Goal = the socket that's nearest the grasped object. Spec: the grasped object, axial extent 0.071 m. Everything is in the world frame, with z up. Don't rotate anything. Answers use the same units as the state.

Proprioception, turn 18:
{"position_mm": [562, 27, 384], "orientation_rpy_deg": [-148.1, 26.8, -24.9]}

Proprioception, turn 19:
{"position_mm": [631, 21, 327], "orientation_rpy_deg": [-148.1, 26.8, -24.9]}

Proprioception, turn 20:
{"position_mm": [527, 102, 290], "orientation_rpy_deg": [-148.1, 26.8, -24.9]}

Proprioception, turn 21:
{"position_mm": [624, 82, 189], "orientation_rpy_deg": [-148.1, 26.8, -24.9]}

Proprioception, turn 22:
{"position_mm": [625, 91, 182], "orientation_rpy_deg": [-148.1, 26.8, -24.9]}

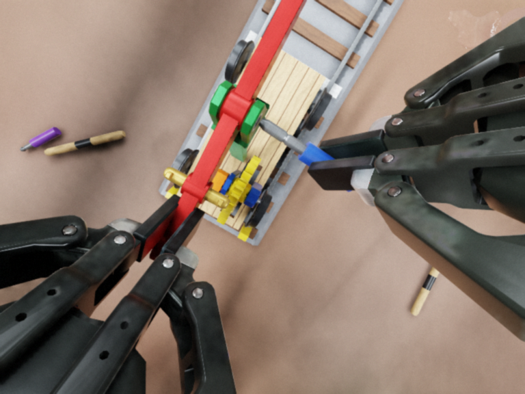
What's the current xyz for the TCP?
[625, 91, 182]
